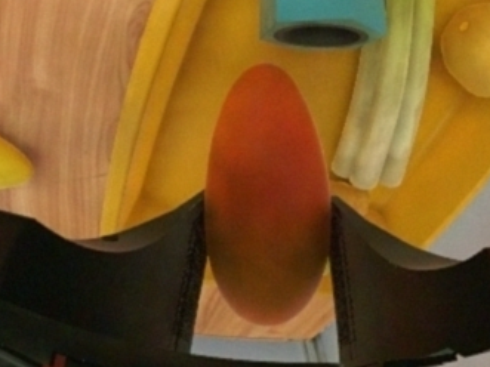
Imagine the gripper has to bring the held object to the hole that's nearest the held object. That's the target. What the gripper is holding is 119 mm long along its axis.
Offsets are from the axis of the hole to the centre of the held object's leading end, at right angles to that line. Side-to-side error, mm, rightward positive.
-25 mm
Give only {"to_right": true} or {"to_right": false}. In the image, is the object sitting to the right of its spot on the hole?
{"to_right": false}
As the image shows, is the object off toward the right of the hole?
No
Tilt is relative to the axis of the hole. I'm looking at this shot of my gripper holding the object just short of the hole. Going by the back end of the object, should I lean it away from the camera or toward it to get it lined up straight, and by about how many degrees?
Away from the camera, 3°
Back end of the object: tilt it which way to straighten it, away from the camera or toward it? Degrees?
Away from the camera, 3°
